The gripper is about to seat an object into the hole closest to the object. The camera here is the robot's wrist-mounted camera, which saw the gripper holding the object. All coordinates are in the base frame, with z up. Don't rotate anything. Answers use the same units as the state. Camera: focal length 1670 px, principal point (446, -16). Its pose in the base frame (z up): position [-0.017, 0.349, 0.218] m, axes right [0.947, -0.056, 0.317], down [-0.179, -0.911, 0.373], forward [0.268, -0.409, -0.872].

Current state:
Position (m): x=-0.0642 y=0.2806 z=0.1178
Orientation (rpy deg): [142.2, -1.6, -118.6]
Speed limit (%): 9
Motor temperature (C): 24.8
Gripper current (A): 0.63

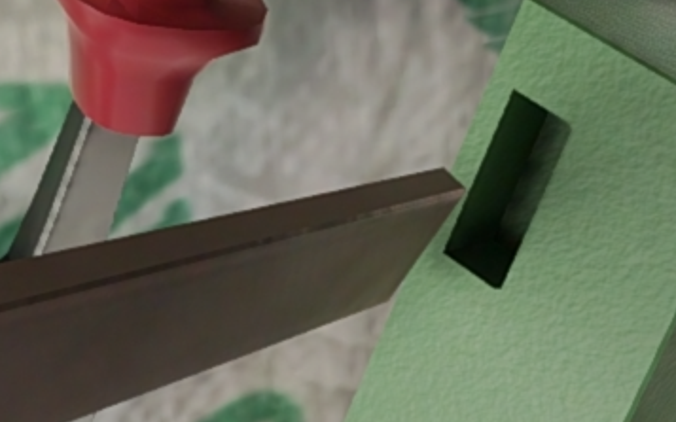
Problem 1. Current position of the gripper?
x=-0.0642 y=0.2806 z=0.1178

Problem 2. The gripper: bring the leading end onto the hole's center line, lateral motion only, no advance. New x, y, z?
x=-0.0587 y=0.2867 z=0.1212

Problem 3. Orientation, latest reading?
[142.2, -1.6, -118.6]
